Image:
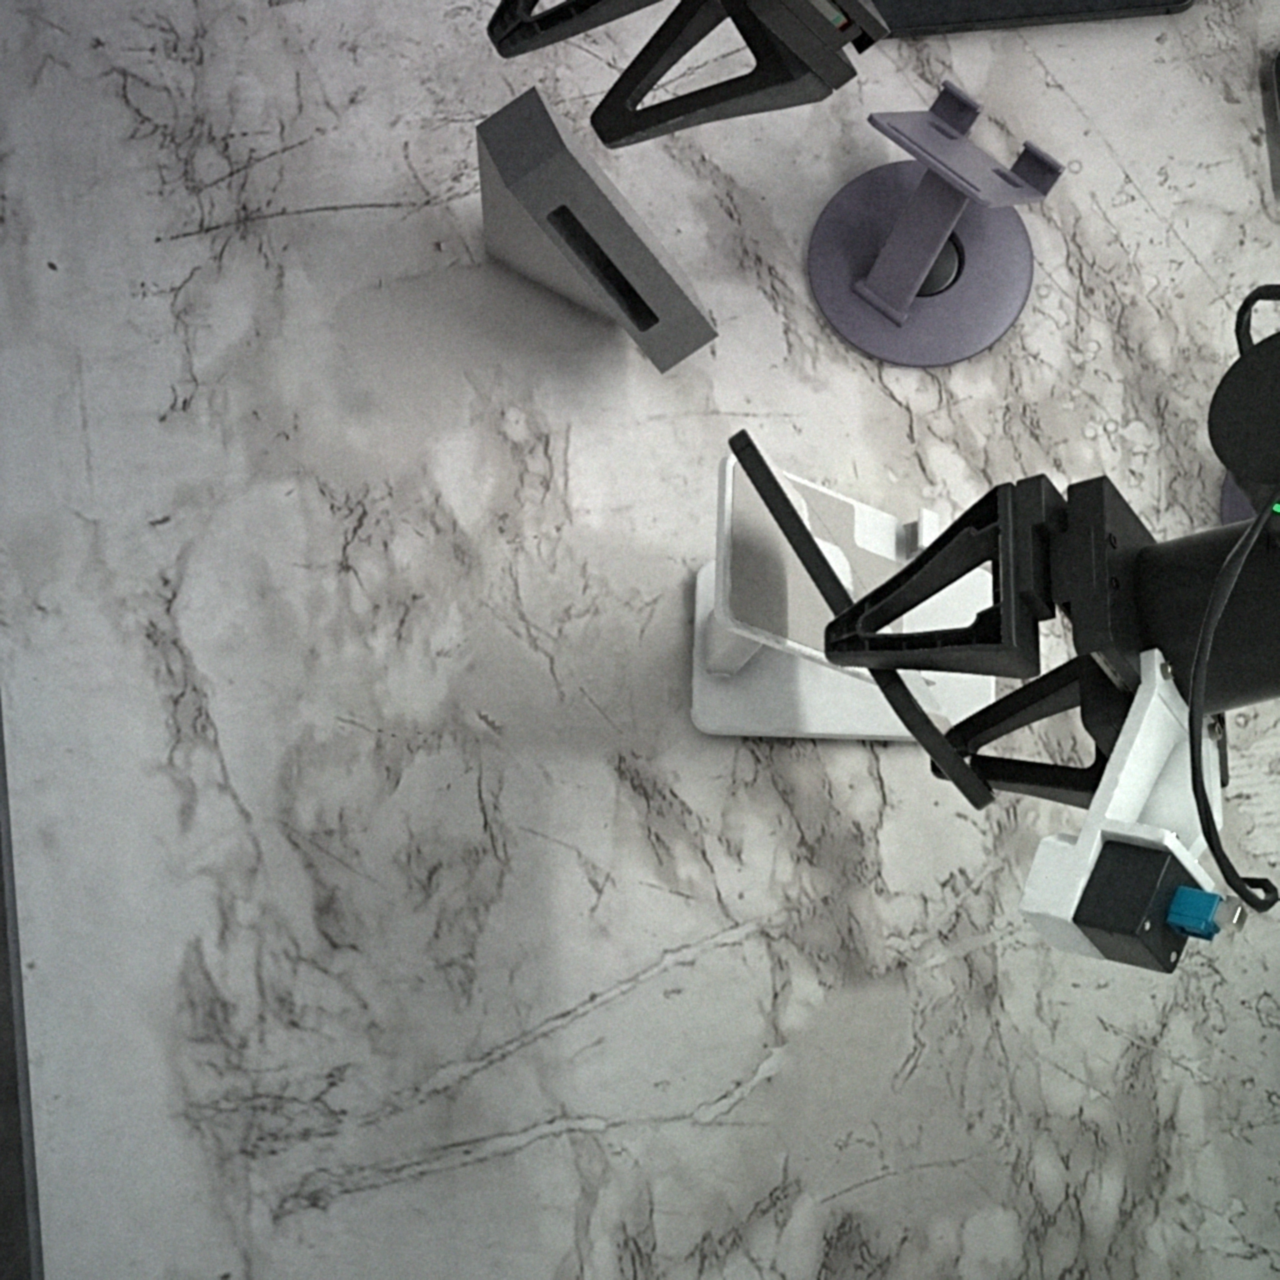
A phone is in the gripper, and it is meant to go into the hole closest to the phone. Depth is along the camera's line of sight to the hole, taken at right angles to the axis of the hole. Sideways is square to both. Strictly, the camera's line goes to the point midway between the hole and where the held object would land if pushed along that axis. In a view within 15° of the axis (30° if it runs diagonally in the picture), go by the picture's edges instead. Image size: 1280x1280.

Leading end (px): (771, 476)
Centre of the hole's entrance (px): (603, 269)
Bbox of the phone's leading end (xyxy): [725, 424, 816, 526]
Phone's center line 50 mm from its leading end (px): (830, 571)
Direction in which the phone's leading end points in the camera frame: [-0.38, -0.66, 0.65]
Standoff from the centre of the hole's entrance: 130 mm
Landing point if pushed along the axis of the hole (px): (652, 252)
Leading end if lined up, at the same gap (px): (719, 494)
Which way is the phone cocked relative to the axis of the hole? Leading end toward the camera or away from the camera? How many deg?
Toward, 4 deg
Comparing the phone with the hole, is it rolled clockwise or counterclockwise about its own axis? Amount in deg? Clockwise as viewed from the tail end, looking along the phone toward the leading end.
Clockwise, 1 deg
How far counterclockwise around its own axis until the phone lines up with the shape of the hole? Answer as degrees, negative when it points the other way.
1
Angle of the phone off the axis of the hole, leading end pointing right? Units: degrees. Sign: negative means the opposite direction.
-3
